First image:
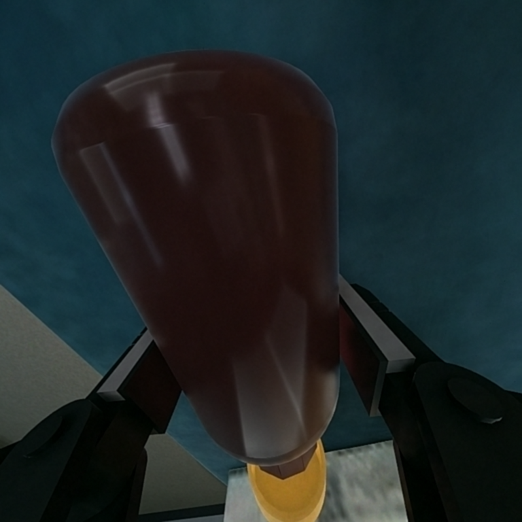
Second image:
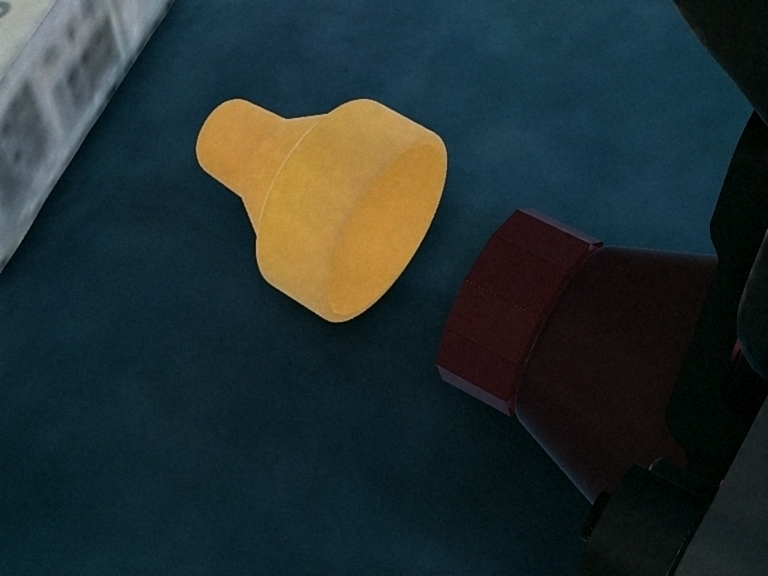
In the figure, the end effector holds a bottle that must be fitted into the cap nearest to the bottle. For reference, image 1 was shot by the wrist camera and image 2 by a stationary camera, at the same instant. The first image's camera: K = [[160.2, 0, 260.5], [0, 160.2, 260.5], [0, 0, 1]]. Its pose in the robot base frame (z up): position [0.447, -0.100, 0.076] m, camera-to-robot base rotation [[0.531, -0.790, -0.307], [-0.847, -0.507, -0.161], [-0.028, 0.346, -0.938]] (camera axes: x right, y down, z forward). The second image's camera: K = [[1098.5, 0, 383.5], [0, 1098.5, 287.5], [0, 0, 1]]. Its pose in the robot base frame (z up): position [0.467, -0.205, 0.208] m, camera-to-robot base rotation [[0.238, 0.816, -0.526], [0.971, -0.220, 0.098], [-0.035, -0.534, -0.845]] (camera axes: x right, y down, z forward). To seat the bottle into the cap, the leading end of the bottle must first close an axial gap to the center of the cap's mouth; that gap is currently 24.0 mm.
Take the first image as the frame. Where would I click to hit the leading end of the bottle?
(280, 421)

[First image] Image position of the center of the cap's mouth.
(284, 449)

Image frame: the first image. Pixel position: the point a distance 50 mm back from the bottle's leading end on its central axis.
(263, 352)

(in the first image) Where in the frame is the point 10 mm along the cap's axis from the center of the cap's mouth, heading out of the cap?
(283, 440)

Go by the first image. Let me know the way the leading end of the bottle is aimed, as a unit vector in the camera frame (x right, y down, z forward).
[0.18, 0.92, 0.36]

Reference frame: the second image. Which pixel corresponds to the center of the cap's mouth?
(387, 231)

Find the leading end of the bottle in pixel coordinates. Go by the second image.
(487, 293)

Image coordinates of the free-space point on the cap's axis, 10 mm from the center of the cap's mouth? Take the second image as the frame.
(428, 255)

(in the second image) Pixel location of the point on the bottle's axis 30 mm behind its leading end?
(627, 365)

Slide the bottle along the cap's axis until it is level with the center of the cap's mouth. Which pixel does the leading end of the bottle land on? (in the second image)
(387, 235)

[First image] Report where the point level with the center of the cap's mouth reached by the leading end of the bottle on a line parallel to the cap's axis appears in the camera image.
(284, 445)

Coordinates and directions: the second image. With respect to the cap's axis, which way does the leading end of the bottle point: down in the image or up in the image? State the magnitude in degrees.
down, 3.3 degrees

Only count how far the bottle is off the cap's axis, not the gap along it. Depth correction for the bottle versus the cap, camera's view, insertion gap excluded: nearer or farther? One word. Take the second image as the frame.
nearer

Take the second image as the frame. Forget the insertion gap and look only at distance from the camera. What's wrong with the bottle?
Too far from the camera.

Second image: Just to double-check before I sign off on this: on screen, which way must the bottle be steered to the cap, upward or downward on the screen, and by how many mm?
Upward, 1 mm

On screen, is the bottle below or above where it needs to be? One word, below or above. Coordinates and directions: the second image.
below

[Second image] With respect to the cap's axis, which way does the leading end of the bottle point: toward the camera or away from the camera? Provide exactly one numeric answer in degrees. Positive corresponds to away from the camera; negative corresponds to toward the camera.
-0.4
